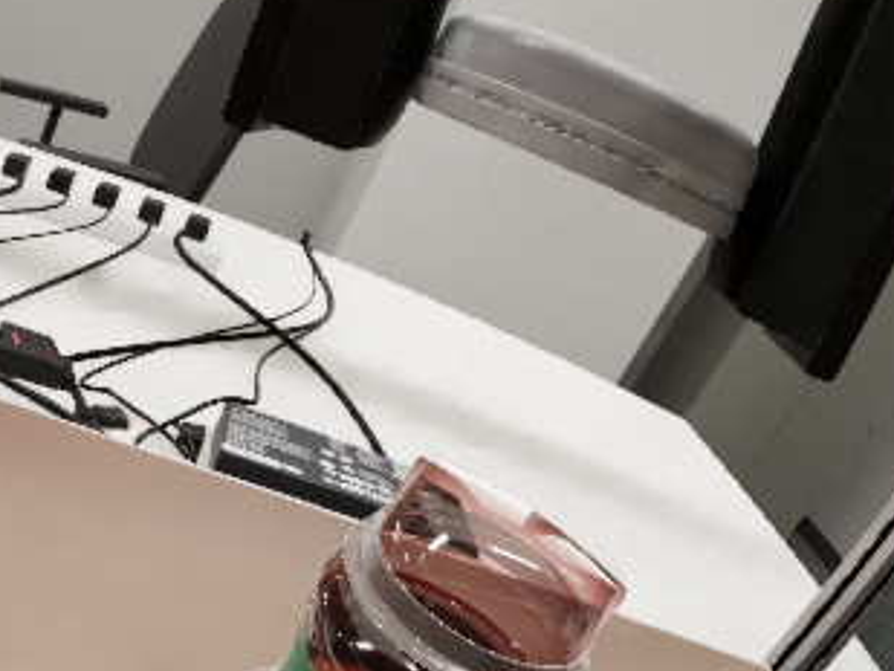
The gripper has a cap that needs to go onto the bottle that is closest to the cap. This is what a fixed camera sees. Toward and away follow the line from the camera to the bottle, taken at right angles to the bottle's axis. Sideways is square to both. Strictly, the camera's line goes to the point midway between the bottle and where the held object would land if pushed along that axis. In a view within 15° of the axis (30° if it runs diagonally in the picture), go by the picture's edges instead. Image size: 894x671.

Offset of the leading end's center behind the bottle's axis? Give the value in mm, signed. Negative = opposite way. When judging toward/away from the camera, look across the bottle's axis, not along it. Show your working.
Leading end at [571, 164], bottle at [523, 524]
Gap along the axis ≈ 45.7 mm
Pushed straight on, it lands at [399, 472]
Its miss has a component of 21.1 px toward the viewer
Scale that way ≈ 2.87 px/mm
Offset = 21.1 / 2.87 = 7.4 mm
So: -7.4
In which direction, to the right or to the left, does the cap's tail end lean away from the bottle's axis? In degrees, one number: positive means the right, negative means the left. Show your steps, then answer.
Leading end at [571, 164]
10 mm back along its center line: [604, 88]
If it were straight, that would be at [611, 92]
The difference has a component of 7.7 px to the left
At about 8.71 px/mm, that's 7.7 / 8.71 = 0.9 mm
Its tail end leans asin(0.9 / 10) = 5° that way, so its leading end points to the right
So: -5
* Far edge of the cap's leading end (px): [584, 165]
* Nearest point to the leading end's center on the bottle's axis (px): [701, 241]
